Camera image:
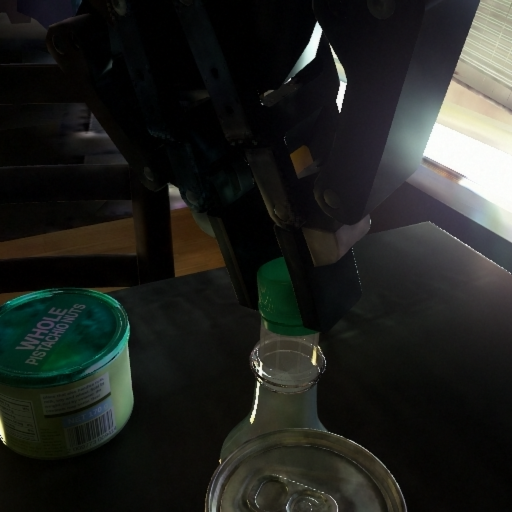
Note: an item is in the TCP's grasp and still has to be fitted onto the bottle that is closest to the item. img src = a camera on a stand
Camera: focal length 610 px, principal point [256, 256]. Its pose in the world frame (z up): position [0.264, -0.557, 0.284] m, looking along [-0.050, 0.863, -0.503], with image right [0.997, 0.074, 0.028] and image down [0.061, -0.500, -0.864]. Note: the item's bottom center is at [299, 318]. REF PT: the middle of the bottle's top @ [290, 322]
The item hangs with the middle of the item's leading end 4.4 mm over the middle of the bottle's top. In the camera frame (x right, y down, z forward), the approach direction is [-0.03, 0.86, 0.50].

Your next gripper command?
Tilt the item's tail end 8 degrees to the right and 9 degrees nearer to the camera, pivoting on its bottom. Move the item 3.1 mm to the left and 3.4 mm further from the camera. Then push it straight on.
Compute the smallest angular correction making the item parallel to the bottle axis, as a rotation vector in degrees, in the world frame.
[9, 8, 0]
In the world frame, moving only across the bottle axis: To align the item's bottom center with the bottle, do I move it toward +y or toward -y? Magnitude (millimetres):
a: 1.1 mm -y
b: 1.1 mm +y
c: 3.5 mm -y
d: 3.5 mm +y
d
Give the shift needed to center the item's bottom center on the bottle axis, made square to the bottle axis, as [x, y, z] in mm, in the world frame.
[-3.0, 3.5, 0.0]
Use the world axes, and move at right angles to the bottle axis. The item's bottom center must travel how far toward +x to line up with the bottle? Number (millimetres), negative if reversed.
-3.0
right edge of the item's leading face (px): [338, 316]
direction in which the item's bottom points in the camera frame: [0.10, 0.93, 0.34]
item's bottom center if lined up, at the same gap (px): [290, 311]
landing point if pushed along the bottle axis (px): [298, 329]
